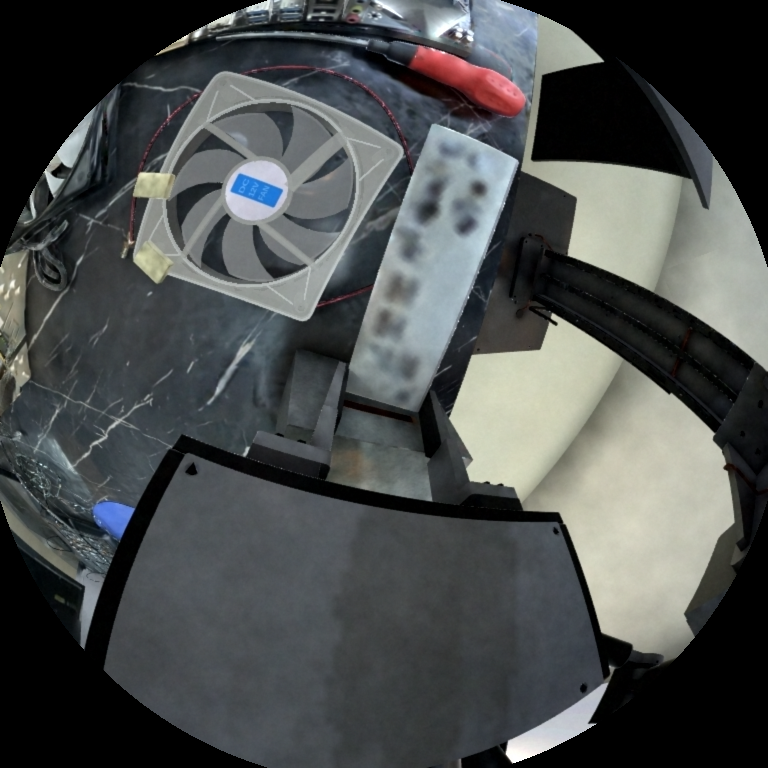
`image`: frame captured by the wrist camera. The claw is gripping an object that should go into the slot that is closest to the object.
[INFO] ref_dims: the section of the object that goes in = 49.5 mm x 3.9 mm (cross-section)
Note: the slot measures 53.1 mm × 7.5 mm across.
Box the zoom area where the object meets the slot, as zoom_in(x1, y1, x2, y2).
zoom_in(200, 50, 650, 500)
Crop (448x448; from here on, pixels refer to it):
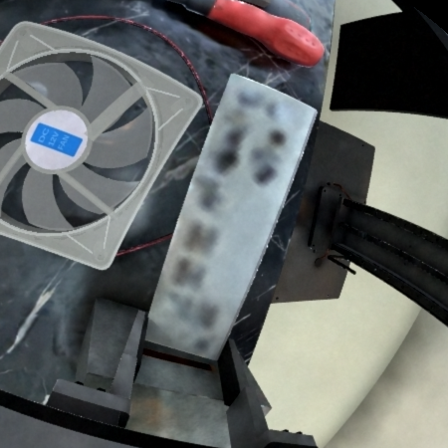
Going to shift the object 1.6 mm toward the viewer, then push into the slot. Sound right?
Not yet. Swing the object's rear end 7° to the right, pivoting on its leading end. Twist it 15° anticlockwise, as seen from its rear end. Then make that move, and push it straight in.
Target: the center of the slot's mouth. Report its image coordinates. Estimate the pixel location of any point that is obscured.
[175, 359]
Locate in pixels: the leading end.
[180, 350]
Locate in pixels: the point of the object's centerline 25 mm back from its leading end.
[193, 314]
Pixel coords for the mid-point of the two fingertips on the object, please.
[184, 334]
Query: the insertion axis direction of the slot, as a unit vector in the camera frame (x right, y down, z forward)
[-0.42, 0.80, 0.42]
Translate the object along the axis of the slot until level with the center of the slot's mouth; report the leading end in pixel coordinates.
[175, 358]
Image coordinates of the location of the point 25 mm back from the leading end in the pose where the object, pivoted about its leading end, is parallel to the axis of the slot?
[198, 316]
